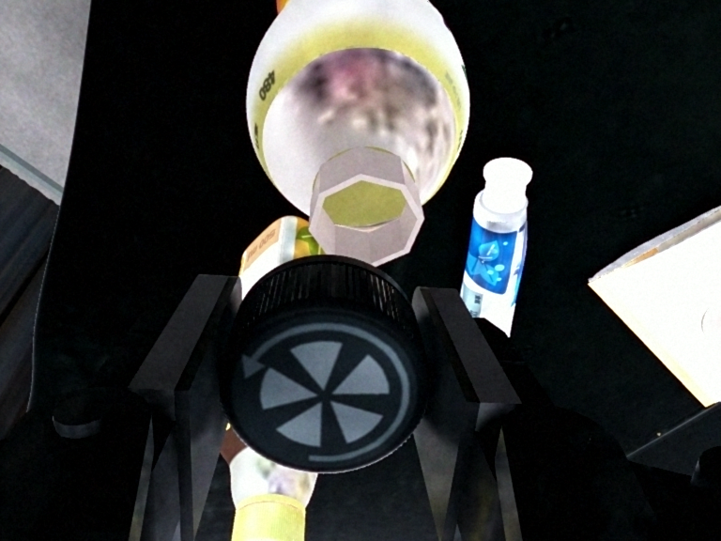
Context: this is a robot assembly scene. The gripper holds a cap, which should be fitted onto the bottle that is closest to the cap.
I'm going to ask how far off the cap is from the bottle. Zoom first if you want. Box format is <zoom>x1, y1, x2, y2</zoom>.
<zoom>170, 90, 550, 470</zoom>
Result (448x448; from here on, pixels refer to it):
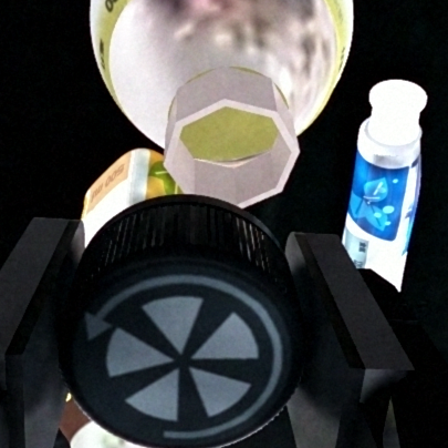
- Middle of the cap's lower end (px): [184, 293]
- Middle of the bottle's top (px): [231, 158]
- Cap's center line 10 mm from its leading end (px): [183, 332]
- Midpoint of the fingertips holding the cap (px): [183, 304]
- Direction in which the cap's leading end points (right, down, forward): [-0.04, -0.41, 0.91]
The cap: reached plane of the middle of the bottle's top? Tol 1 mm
No
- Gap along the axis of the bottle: 35 mm
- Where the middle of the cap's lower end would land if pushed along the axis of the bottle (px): [188, 155]
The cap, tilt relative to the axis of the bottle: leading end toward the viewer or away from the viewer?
Away
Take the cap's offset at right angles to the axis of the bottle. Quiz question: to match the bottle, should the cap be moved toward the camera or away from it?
Away from it
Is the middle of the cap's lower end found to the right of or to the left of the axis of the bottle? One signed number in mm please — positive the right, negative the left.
-8
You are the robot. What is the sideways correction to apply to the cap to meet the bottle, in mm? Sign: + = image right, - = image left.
+8 mm
